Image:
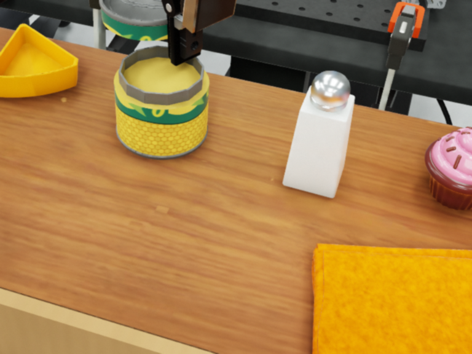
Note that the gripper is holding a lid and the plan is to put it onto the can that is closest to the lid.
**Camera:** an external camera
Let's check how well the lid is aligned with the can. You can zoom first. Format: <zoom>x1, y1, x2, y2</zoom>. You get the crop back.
<zoom>50, 0, 260, 210</zoom>
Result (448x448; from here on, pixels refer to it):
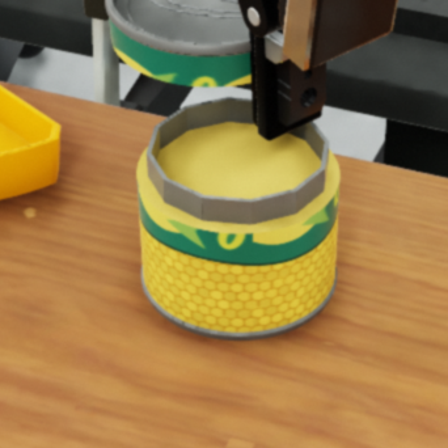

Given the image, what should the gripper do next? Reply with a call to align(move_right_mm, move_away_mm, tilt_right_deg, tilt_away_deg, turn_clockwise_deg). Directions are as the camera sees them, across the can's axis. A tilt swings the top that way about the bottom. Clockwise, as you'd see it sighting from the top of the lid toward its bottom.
align(7.6, -34.4, 1, 0, 0)

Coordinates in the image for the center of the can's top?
[238, 147]

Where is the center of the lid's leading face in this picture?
[212, 32]

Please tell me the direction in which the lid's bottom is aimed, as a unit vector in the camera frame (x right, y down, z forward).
[-0.04, 0.72, 0.69]

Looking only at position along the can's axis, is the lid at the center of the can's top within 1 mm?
No

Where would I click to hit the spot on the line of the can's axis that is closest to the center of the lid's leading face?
[238, 92]

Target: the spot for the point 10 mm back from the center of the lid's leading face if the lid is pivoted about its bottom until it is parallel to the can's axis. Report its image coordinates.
[211, 3]

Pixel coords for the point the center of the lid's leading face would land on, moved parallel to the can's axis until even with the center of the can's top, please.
[213, 85]
